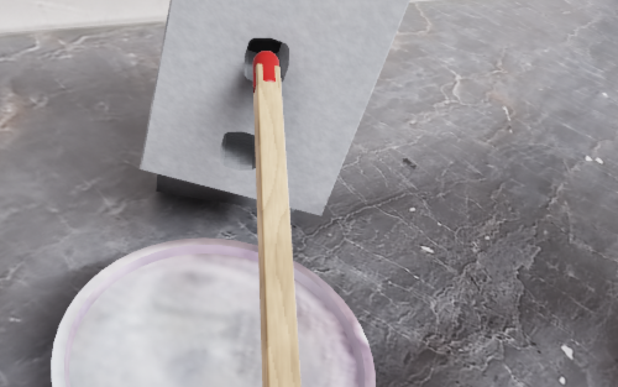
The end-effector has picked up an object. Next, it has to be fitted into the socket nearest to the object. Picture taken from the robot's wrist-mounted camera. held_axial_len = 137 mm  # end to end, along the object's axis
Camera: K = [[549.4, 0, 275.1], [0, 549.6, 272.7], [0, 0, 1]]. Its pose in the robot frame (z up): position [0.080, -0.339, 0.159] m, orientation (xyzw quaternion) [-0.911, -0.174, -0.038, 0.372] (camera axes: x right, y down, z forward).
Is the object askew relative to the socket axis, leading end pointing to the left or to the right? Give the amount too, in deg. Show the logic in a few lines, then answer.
Leading end at (265, 55)
50 mm back along its center line: (272, 203)
If it were straight, that would be at (270, 123)
The difference has a component of 1.9 px to the right
At about 4.68 px/mm, that's 1.9 / 4.68 = 0.4 mm
Its back end leans asin(0.4 / 50) = 0° that way
So: 0°
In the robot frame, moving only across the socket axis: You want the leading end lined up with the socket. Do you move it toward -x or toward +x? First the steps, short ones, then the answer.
Move to the right ≈ 0.3 mm, along [0.93, 0.32, 0.19]
Move toward the bottom of the picture ≈ 1.9 mm, along [0.24, -0.13, -0.96]
x: 0.3 × 0.93 + 1.9 × 0.24 = 0.7 mm
So: +x
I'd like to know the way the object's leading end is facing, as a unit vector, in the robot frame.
[-0.37, 0.91, 0.21]
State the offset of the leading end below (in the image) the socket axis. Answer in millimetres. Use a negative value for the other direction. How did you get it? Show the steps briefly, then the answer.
Leading end at (265, 55), socket at (266, 61)
Gap along the axis ≈ 1.5 mm
Pushed straight in, it lands at (265, 54)
Its miss has a component of 7.3 px toward the top of the picture
Scale that way ≈ 3.76 px/mm
Offset = 7.3 / 3.76 = 1.9 mm
So: -1.9
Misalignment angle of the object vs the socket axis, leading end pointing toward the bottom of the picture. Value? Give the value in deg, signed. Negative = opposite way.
-24
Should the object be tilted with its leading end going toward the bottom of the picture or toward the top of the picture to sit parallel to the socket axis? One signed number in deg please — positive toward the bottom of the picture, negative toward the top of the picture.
24
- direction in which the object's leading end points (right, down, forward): [-0.04, -0.87, 0.50]
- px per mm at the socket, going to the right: 3.6
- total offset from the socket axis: 2.0 mm
